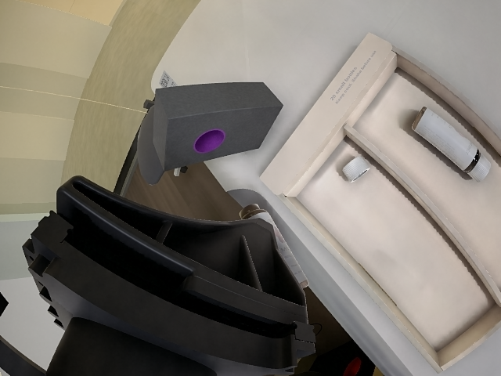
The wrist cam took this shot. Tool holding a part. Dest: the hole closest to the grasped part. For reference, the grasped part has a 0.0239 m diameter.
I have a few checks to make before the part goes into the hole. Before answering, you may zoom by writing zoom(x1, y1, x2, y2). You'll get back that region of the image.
zoom(150, 120, 280, 250)
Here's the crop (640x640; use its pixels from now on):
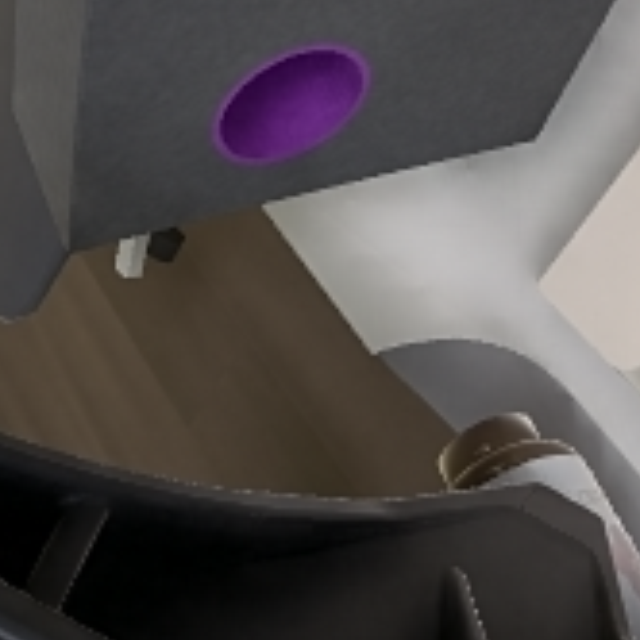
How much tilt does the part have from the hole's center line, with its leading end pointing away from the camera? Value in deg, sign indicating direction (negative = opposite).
12
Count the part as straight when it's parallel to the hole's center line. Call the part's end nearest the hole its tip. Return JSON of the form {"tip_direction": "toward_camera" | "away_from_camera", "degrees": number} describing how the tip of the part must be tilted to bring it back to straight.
{"tip_direction": "toward_camera", "degrees": 12}
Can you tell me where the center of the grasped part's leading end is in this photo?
(485, 445)
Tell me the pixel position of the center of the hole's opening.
(292, 106)
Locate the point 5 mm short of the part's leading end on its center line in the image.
(499, 471)
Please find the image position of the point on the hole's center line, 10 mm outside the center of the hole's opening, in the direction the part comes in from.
(315, 147)
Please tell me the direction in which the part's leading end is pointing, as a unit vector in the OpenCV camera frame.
[-0.43, -0.74, 0.51]
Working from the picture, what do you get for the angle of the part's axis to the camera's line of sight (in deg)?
64
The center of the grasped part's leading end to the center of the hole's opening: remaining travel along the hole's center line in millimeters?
72 mm
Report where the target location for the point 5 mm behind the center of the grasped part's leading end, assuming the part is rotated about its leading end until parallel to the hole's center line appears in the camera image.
(501, 473)
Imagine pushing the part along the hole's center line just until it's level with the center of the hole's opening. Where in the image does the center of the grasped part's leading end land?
(292, 106)
